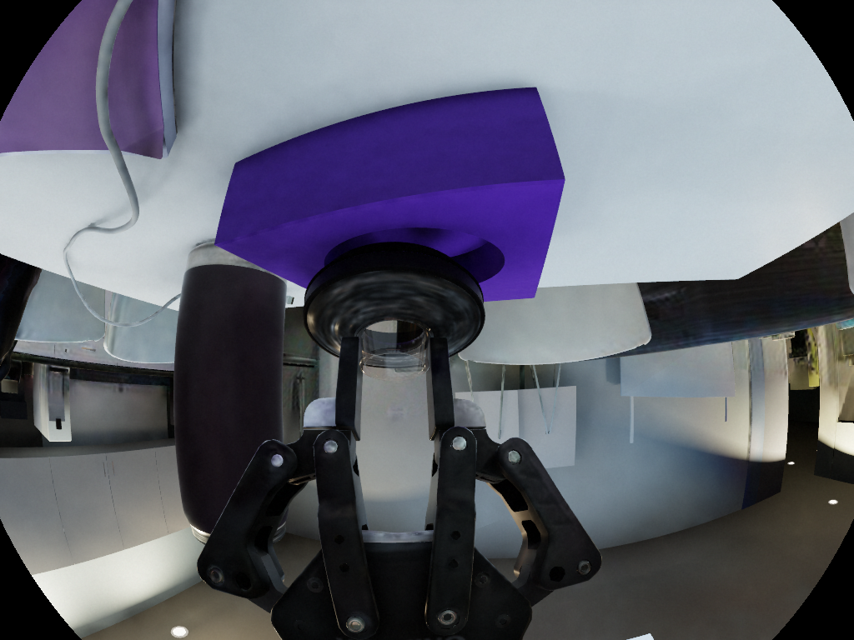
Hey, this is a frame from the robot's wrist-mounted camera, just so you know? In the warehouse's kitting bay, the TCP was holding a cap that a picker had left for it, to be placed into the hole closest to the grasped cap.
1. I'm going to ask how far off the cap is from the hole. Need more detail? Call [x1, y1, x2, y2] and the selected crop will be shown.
[210, 80, 610, 480]
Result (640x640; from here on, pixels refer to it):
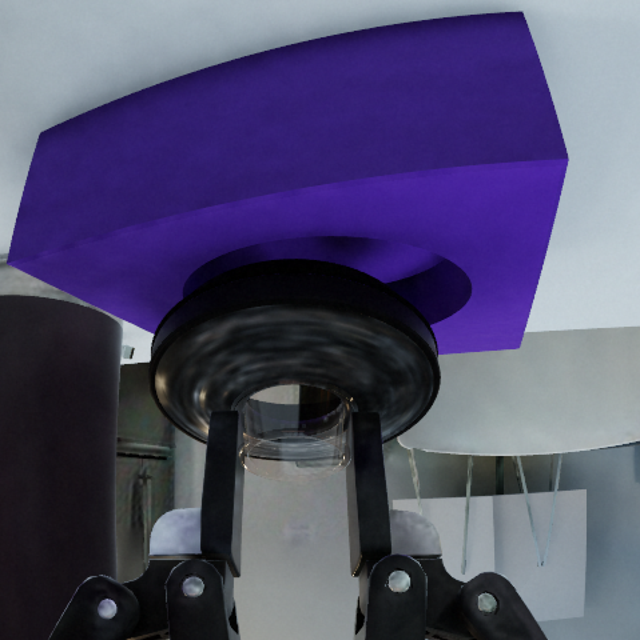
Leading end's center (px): (294, 351)
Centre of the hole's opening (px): (327, 302)
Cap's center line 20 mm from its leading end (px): (294, 413)
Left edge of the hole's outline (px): (186, 304)
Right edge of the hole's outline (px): (466, 303)
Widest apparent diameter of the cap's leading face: 249 px
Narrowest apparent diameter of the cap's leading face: 156 px
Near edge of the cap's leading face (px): (289, 258)
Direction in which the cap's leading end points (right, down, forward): [-0.06, -0.83, 0.56]
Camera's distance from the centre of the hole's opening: 14.9 cm
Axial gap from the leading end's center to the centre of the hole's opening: 14.6 mm
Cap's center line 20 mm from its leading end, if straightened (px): (294, 423)
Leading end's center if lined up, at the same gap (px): (328, 351)
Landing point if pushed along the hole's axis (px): (294, 302)
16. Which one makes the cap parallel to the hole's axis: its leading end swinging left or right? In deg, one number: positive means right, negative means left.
1
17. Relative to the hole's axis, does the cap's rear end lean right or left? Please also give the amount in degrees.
1° right
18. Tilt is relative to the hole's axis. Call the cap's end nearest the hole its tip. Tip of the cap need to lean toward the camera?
Yes
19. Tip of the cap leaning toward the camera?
No
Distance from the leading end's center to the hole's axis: 9.4 mm
